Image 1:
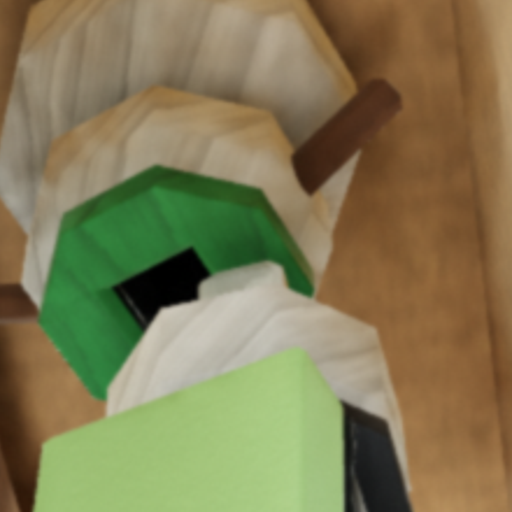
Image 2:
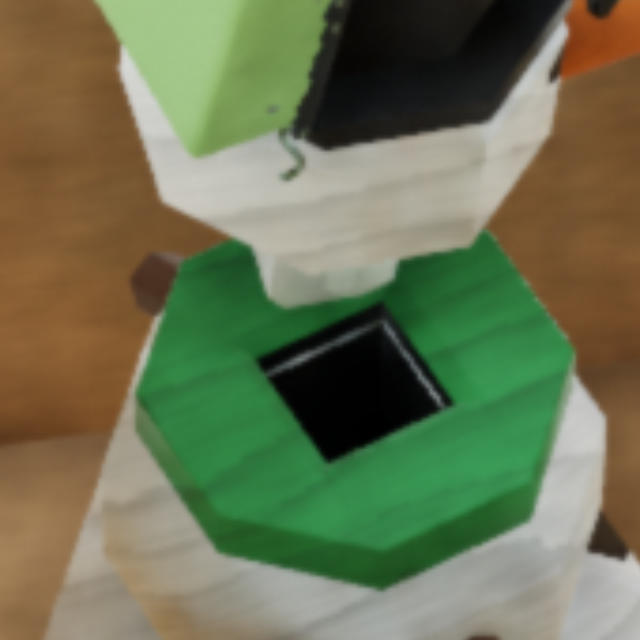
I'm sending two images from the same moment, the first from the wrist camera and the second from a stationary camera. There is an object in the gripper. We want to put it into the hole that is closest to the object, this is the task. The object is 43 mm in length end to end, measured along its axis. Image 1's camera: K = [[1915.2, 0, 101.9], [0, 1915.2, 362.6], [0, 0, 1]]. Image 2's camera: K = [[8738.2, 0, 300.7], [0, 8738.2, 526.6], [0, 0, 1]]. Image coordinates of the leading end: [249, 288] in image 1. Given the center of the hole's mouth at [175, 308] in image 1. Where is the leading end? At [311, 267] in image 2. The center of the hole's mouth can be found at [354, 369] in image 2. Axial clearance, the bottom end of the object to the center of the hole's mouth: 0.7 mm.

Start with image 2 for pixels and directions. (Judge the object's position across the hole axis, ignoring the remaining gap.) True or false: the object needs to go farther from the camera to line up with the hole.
False

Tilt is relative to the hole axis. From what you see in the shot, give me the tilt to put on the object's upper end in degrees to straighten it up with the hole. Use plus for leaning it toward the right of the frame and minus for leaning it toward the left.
-4°

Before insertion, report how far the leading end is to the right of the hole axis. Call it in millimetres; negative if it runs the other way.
-3

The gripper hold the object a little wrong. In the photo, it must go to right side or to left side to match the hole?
Right side

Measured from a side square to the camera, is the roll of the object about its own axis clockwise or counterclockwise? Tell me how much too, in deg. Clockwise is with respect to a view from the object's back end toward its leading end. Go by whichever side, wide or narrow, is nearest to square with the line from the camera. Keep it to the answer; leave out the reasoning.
22° counterclockwise

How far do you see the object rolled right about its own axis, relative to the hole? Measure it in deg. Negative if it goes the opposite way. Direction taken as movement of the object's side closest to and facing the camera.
-14

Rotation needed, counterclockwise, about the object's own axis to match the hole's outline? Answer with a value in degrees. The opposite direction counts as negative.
+14
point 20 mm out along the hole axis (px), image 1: [173, 429]
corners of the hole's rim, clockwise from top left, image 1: [101, 292], [194, 244], [248, 324], [156, 369]
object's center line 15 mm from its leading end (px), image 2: [332, 121]
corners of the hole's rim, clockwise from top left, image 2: [239, 343], [386, 275], [470, 395], [323, 464]
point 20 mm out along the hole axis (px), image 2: [357, 173]
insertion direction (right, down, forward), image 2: [0.00, 0.56, 0.83]
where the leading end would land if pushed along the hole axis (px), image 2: [311, 274]
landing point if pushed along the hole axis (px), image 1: [249, 284]
